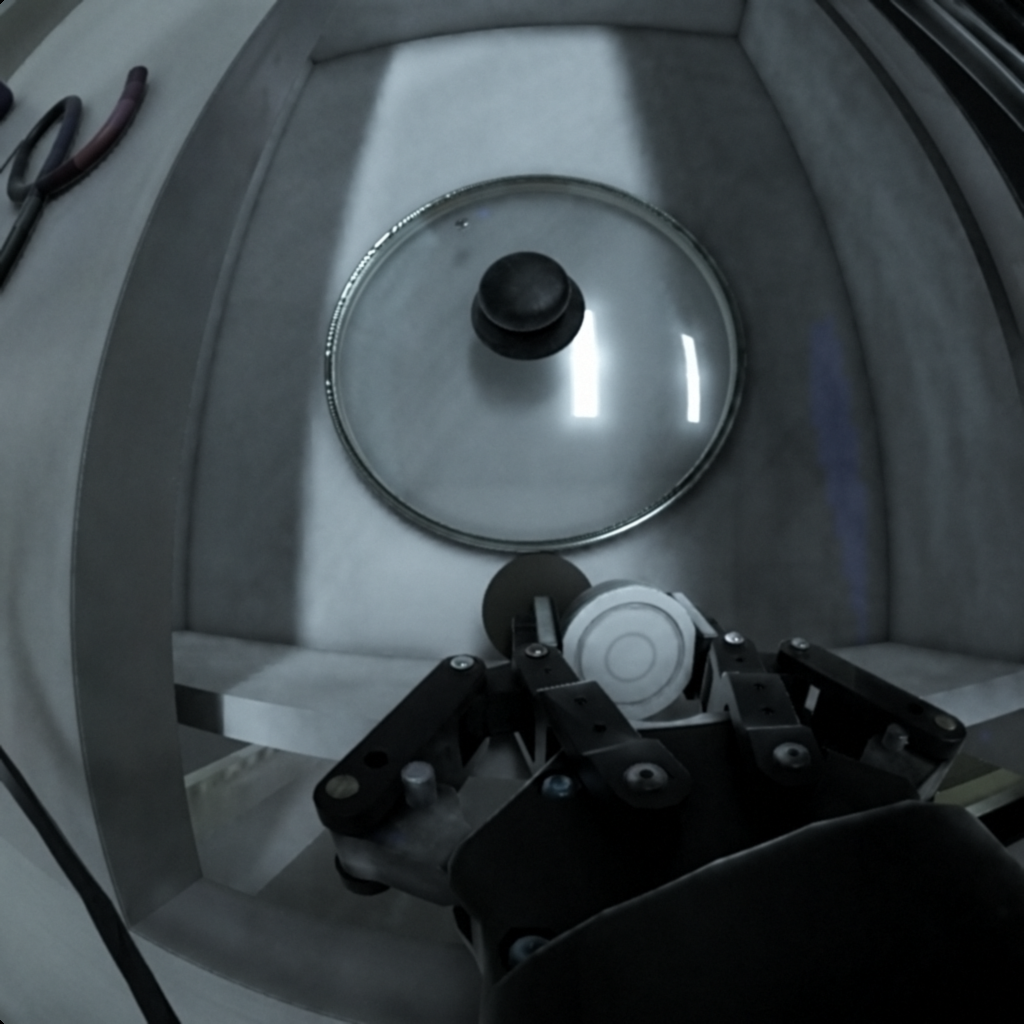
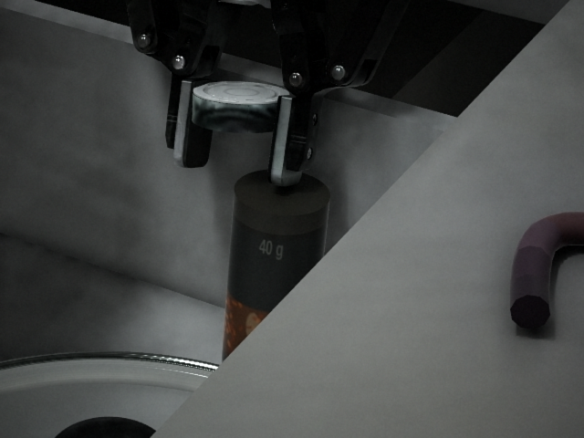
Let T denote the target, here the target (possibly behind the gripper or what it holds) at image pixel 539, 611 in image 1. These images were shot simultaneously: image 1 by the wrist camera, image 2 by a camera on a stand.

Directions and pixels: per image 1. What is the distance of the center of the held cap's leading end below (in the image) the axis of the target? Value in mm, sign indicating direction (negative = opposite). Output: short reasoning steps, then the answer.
Leading end at (620, 643), target at (539, 611)
Gap along the axis ≈ 21.6 mm
Pushed straight on, it lands at (613, 635)
Its miss has a component of 24.7 px down in the image
Scale that way ≈ 2.87 px/mm
Offset = 24.7 / 2.87 = 8.6 mm
=> 8.6

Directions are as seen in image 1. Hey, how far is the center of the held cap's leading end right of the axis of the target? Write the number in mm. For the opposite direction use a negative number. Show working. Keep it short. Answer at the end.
Leading end at (620, 643), target at (539, 611)
Gap along the axis ≈ 21.6 mm
Pushed straight on, it lands at (613, 635)
Its miss has a component of 74.1 px right
Scale that way ≈ 2.9 px/mm
Offset = 74.1 / 2.9 = 25.6 mm
=> 25.6

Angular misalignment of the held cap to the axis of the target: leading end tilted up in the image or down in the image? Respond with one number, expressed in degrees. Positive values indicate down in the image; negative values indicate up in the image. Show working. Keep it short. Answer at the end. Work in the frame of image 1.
Leading end at (620, 643)
10 mm back along its center line: (628, 654)
If it were straight, that would be at (624, 648)
The difference has a component of 6.4 px down in the image
At about 3.46 px/mm, that's 6.4 / 3.46 = 1.8 mm
Its rear end leans asin(1.8 / 10) = 10° that way, so its leading end points up in the image
=> -10

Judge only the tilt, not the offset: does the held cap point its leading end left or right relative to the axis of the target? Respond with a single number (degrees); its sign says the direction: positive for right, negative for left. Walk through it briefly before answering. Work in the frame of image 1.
Leading end at (620, 643)
10 mm back along its center line: (628, 654)
If it were straight, that would be at (624, 648)
The difference has a component of 4.3 px right
At about 3.49 px/mm, that's 4.3 / 3.49 = 1.2 mm
Its rear end leans asin(1.2 / 10) = 7° that way, so its leading end points left
=> -7
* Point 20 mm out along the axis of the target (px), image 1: (536, 616)
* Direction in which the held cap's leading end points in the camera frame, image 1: [-0.02, -0.06, 1.00]
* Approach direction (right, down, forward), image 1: [0.11, 0.13, 0.99]
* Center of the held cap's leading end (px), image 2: (240, 121)
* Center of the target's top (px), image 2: (282, 191)
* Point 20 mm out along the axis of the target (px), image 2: (286, 148)
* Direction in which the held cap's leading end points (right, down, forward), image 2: [-0.05, 0.96, 0.29]
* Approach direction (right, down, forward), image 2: [-0.09, 0.87, 0.49]
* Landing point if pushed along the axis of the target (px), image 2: (236, 167)

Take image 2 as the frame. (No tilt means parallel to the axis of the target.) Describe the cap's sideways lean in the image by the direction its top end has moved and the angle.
Left, 2°

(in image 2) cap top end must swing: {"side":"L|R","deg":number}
{"side":"R","deg":2}
